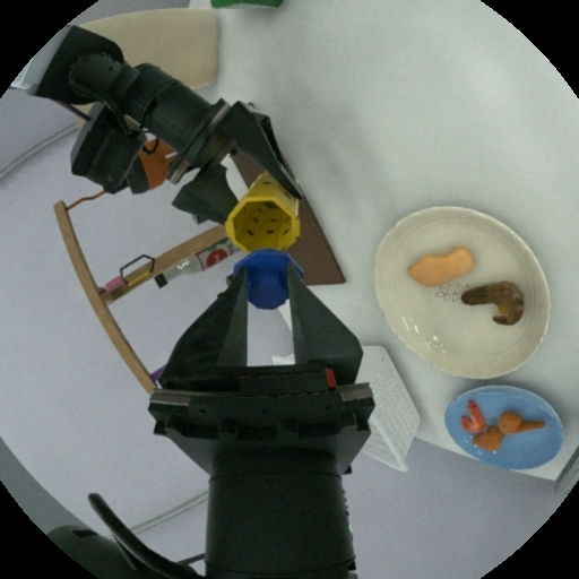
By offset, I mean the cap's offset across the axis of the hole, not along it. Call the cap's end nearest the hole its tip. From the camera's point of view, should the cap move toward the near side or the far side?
Toward the near side.
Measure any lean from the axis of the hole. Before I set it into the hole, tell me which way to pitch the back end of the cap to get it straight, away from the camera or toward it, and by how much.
Toward the camera by 4°
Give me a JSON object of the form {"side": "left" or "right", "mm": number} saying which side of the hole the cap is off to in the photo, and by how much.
{"side": "right", "mm": 10}
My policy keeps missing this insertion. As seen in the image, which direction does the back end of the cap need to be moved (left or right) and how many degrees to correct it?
Left, 9 degrees
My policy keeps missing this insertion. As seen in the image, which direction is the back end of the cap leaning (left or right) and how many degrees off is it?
Right, 9 degrees
